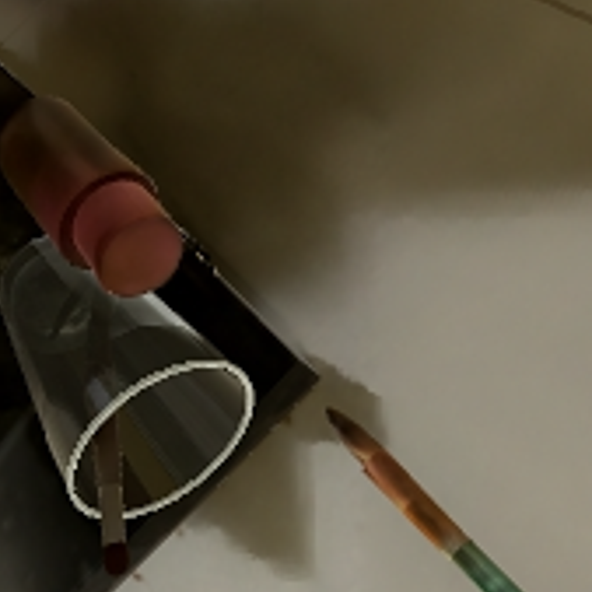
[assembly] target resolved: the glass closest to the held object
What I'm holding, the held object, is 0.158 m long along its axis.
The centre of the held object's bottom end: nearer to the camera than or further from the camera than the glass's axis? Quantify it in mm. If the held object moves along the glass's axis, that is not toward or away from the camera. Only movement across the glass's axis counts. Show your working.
Leading end at [329, 409], glass at [165, 447]
Gap along the axis ≈ 37.8 mm
Pushed straight in, it lands at [246, 324]
Its miss has a component of 43.1 px nearer to the camera
Scale that way ≈ 1.87 px/mm
Offset = 43.1 / 1.87 = 23.0 mm
Answer: Nearer, 23.0 mm

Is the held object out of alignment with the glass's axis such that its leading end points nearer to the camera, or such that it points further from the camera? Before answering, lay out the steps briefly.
If it were straight, the held object would be seen about 65° from end-on
It's seen about 59° from end-on
Its tail end leans 65 - 59 = 6° nearer to the camera, so its leading end points further from the camera
Answer: Further

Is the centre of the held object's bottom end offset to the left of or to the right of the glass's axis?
Right

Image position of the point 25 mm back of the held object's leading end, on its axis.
[390, 474]

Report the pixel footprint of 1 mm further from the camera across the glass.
1.7

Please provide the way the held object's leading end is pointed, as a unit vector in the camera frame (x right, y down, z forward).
[-0.58, -0.53, 0.62]

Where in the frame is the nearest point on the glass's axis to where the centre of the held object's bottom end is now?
[234, 536]

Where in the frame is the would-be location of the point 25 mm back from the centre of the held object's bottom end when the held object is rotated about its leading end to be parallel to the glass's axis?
[394, 475]
